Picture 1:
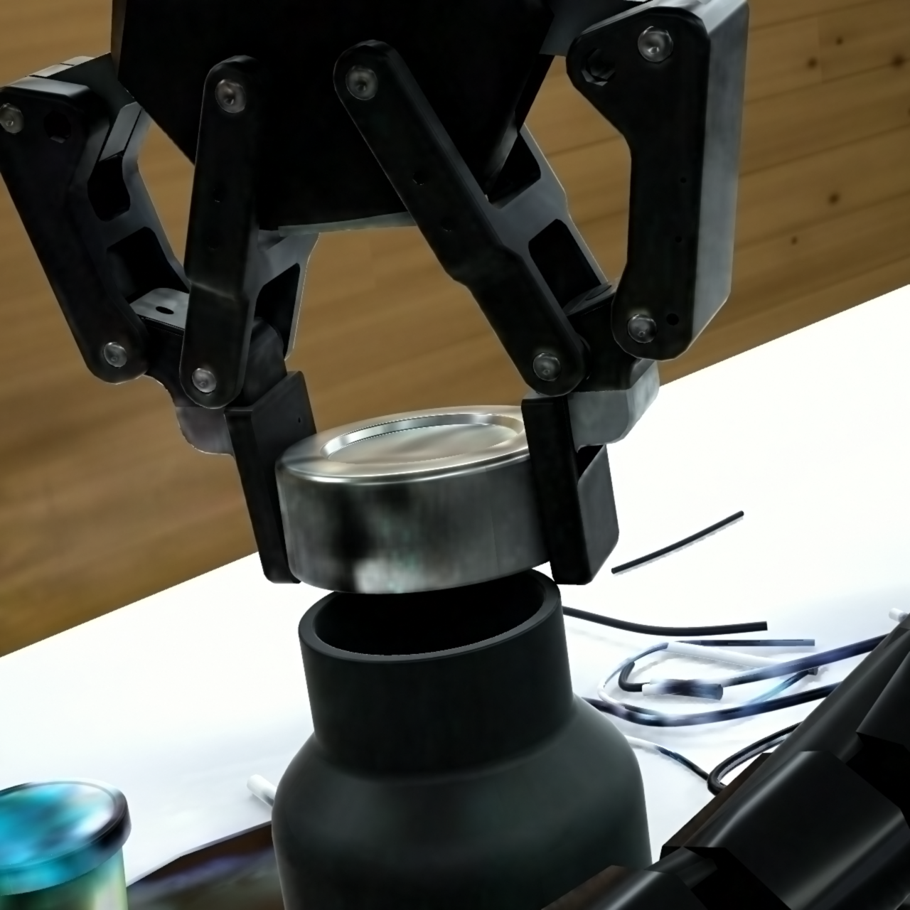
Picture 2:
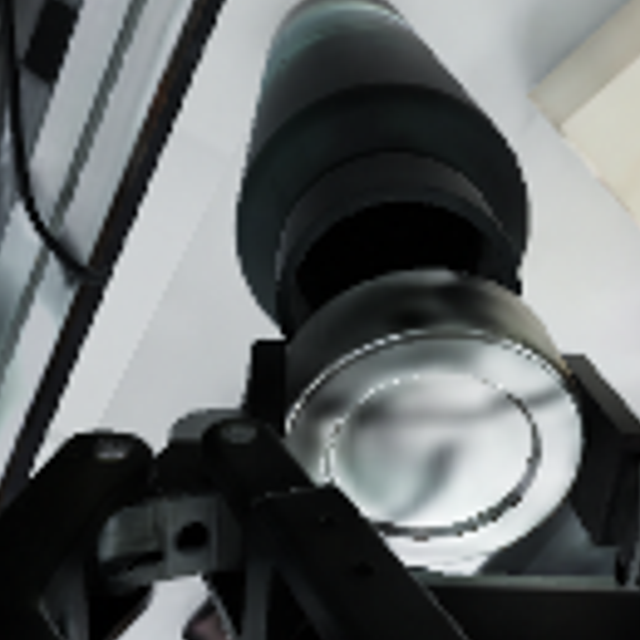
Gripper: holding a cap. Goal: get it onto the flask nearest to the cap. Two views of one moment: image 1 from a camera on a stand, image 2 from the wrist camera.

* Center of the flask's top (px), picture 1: (428,607)
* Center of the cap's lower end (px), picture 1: (436,548)
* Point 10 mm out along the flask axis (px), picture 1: (421,556)
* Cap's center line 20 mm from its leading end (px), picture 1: (422,447)
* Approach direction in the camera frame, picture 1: [0.13, 0.95, 0.28]
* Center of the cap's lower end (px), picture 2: (415,392)
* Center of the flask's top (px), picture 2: (397,304)
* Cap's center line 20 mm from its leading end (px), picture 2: (430,455)
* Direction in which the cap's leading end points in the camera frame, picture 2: [0.01, -0.54, 0.84]
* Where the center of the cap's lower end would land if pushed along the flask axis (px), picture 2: (413,379)
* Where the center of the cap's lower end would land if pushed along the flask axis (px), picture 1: (439,572)
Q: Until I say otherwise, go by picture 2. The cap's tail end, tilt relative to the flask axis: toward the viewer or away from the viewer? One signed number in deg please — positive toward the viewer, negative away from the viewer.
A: -3.6
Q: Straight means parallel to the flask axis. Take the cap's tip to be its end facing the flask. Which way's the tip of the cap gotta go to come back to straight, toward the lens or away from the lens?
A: Away
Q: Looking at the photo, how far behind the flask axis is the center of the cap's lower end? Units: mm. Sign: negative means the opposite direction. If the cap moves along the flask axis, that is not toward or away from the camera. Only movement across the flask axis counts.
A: 18
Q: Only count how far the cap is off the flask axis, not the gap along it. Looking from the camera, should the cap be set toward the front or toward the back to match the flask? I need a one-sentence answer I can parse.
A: It should be set toward the front.
